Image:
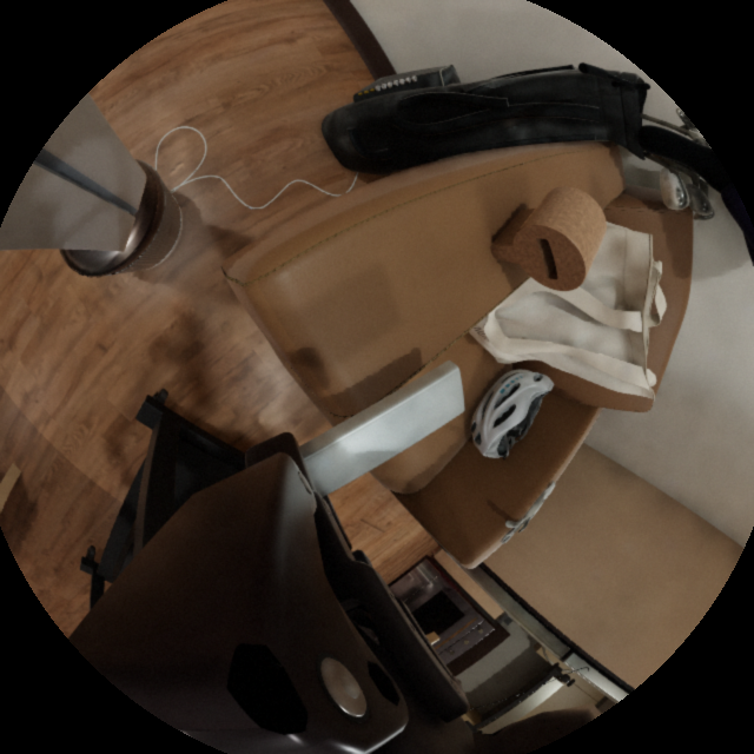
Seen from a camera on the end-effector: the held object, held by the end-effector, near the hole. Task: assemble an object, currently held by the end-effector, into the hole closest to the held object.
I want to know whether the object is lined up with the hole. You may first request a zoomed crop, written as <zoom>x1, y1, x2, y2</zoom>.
<zoom>170, 210, 640, 680</zoom>
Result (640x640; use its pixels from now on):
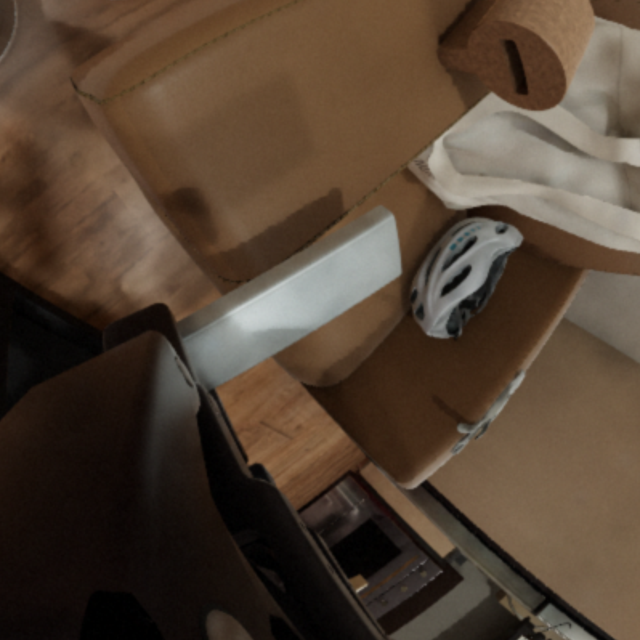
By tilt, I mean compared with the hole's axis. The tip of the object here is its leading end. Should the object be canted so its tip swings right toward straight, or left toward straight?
Left
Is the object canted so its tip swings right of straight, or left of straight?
Right
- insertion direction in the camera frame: [0.65, -0.76, 0.07]
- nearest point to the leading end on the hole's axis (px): [392, 241]
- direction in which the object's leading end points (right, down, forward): [0.86, -0.48, 0.18]
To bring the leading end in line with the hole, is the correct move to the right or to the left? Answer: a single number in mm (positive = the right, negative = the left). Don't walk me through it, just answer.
-0.6
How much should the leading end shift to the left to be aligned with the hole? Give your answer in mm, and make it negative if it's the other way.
+0.6
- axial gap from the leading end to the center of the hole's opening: 94.6 mm
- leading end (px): [393, 242]
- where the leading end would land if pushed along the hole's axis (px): [516, 68]
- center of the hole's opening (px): [515, 68]
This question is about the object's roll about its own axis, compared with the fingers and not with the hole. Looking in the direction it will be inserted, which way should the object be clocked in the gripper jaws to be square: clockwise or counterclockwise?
Counterclockwise
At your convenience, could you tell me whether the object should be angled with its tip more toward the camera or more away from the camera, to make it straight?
Toward
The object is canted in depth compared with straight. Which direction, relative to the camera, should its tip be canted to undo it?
Toward the camera
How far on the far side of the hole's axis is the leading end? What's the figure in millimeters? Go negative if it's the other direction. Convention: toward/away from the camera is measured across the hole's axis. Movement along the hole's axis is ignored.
-0.4
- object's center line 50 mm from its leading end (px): [262, 322]
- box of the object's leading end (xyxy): [381, 206, 402, 273]
